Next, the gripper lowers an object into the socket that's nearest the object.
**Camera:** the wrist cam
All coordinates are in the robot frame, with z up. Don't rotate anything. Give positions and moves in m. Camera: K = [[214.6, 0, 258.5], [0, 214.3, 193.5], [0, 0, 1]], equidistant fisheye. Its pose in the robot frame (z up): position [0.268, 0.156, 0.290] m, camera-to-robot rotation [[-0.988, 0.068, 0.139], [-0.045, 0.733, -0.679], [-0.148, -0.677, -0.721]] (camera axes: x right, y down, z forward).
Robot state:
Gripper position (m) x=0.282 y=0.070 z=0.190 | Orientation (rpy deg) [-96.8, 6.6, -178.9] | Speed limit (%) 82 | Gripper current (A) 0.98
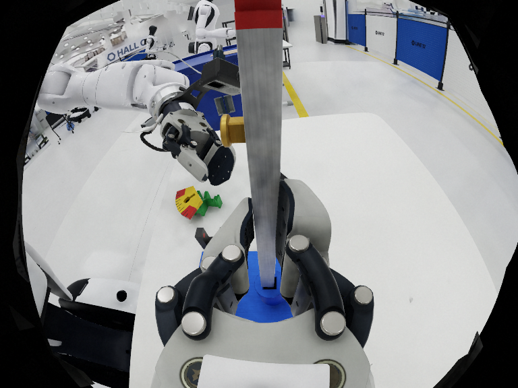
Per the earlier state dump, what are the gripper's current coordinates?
x=0.282 y=0.070 z=0.190
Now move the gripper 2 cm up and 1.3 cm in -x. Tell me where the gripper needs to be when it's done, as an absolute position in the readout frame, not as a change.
x=0.269 y=0.070 z=0.210
